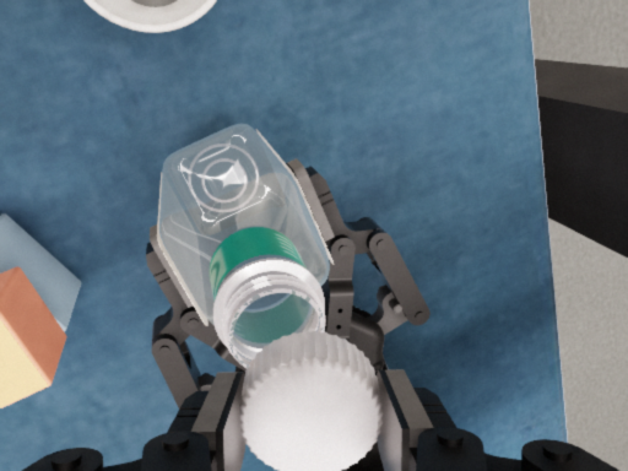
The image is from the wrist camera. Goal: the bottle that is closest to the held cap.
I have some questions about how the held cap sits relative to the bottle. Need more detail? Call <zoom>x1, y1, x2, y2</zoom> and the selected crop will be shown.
<zoom>200, 200, 460, 460</zoom>
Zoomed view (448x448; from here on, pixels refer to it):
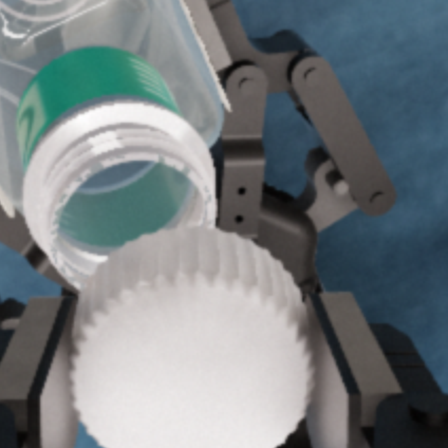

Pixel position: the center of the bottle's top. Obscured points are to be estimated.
(134, 229)

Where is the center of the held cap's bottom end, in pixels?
(190, 326)

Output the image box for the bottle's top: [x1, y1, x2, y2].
[49, 153, 215, 302]

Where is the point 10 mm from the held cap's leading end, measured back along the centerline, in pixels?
(190, 367)

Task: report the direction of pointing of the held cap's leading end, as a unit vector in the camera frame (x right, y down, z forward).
[-0.01, -0.35, 0.94]

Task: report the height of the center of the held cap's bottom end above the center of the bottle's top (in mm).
25.5 mm

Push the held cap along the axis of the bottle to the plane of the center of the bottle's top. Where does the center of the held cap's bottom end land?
(157, 244)

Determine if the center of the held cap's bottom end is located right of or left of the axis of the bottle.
Right

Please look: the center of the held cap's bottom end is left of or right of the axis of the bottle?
Right

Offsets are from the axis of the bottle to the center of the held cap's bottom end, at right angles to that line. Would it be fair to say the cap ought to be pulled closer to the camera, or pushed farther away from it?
pulled

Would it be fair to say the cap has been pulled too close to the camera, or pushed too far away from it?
pushed

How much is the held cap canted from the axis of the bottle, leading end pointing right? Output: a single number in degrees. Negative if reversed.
12.5
